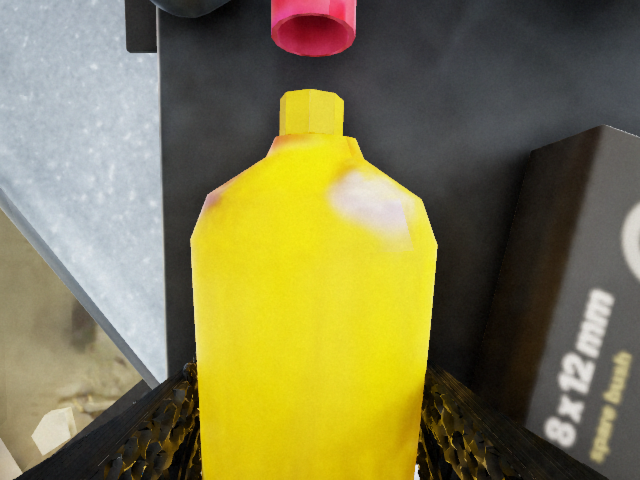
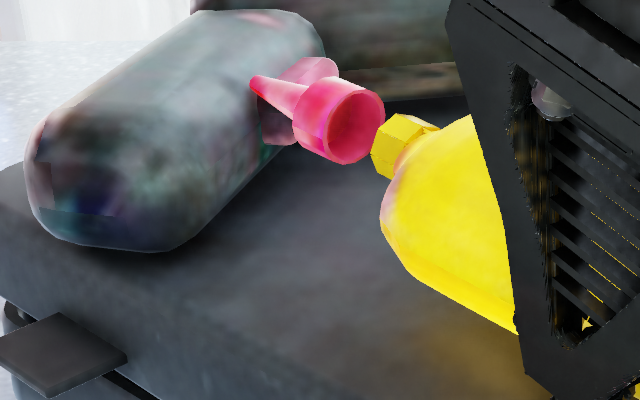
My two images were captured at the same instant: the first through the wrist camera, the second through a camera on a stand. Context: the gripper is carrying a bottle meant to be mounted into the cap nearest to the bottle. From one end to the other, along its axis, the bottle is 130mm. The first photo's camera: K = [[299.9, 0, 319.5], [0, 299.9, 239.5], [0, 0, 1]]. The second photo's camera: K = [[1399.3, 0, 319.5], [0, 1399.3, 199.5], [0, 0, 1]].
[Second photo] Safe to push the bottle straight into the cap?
Yes. It's lined up and straight, so slide it straight in.
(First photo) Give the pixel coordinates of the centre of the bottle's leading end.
[311, 100]
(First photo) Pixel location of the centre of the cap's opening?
[313, 36]
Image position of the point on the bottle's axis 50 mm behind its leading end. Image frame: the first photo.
[306, 300]
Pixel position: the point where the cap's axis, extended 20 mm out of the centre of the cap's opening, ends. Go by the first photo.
[310, 124]
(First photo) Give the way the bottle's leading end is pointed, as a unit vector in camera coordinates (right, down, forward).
[0.03, -0.99, -0.13]
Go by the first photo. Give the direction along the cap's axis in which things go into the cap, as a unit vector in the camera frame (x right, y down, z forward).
[0.04, -0.99, -0.13]
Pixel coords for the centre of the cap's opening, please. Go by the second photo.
[353, 127]
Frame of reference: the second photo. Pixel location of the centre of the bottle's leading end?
[395, 144]
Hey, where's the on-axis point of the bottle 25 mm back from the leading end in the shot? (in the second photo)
[472, 181]
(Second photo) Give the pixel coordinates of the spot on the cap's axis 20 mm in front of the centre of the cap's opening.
[410, 154]
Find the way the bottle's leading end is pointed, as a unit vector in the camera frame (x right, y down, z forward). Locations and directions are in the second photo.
[-0.63, -0.35, 0.69]
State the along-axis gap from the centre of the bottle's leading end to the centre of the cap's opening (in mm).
14.5 mm
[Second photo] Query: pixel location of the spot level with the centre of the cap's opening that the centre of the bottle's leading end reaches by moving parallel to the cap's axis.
[354, 124]
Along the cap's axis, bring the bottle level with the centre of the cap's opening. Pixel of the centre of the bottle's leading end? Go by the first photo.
[314, 35]
